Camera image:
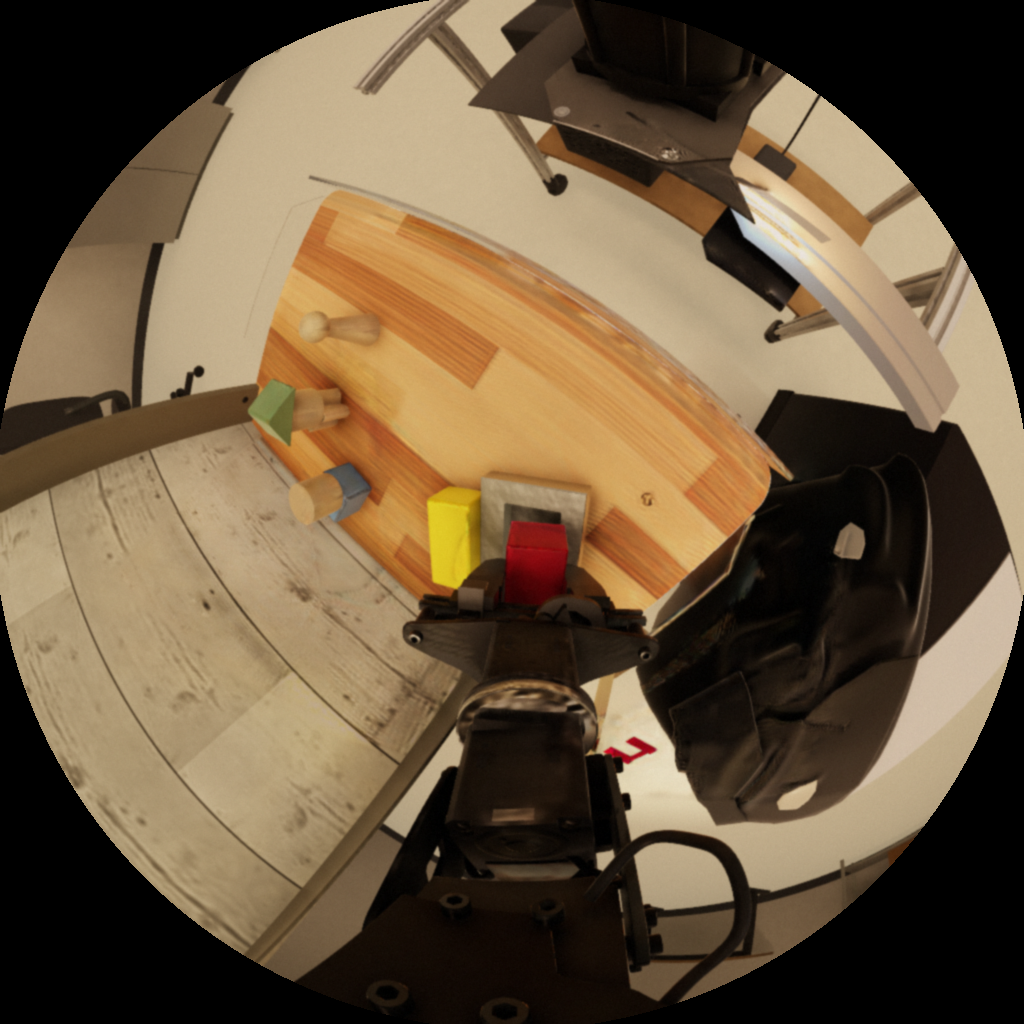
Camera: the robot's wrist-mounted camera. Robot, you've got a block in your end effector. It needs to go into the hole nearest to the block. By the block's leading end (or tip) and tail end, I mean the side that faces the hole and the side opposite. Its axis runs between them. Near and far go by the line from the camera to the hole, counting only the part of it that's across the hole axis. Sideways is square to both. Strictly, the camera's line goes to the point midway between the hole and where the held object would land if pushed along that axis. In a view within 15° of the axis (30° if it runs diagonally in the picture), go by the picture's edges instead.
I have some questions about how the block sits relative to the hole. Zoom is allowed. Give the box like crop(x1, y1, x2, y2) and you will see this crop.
crop(440, 430, 660, 650)
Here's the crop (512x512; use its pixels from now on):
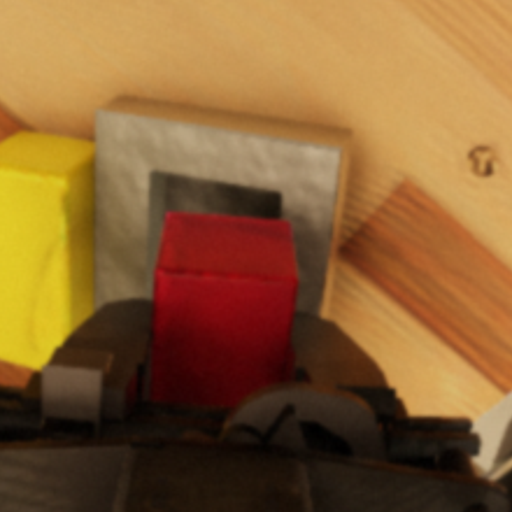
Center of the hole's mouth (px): (206, 299)
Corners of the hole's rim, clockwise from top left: (149, 169), (282, 192), (257, 415), (142, 387)
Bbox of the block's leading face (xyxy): [154, 209, 291, 428]
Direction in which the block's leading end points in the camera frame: [0.08, -0.37, 0.93]
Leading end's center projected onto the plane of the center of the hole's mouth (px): (229, 309)

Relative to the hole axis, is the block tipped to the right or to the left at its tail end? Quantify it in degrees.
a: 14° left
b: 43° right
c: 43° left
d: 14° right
d

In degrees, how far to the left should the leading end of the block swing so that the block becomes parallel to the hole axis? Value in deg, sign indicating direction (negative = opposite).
-14

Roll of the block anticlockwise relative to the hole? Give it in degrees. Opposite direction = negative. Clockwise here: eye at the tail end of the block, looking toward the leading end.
0
